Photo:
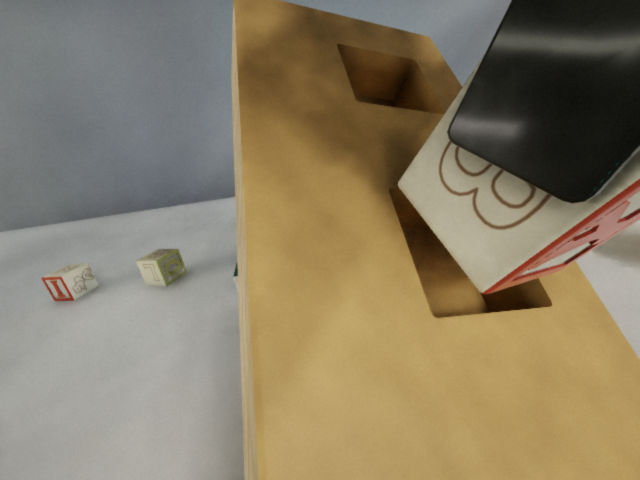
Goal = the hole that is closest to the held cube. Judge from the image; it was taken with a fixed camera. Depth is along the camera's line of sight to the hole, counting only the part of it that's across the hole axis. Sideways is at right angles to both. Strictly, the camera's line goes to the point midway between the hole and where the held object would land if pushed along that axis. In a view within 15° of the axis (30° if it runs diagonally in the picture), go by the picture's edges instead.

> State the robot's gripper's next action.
Tilt the held cube's back end 5 degrees toward the bottom of the picture and 10 degrees toward the viewer, pivoting on its leading end. Turn it 12 degrees clockwise, as seen from its back end. Move the held cube 2 mm toward the bottom of the picture. Then push it straight in.
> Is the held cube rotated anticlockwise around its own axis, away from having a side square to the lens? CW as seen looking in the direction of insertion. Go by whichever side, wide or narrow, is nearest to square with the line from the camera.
No
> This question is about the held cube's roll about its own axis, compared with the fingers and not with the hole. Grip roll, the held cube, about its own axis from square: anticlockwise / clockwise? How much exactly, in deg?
Clockwise, 9 degrees
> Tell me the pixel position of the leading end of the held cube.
(475, 228)
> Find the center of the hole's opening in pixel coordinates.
(467, 244)
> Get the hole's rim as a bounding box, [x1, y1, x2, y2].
[387, 187, 554, 318]
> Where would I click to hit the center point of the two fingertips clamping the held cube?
(547, 161)
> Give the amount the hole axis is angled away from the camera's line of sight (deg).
51 degrees
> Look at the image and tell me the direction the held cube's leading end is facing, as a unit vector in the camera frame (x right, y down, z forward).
[-0.35, 0.64, 0.69]
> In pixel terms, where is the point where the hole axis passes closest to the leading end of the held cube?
(480, 234)
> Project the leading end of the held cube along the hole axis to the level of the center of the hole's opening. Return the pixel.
(462, 239)
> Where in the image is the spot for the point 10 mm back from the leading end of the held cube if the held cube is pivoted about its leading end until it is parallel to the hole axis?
(509, 201)
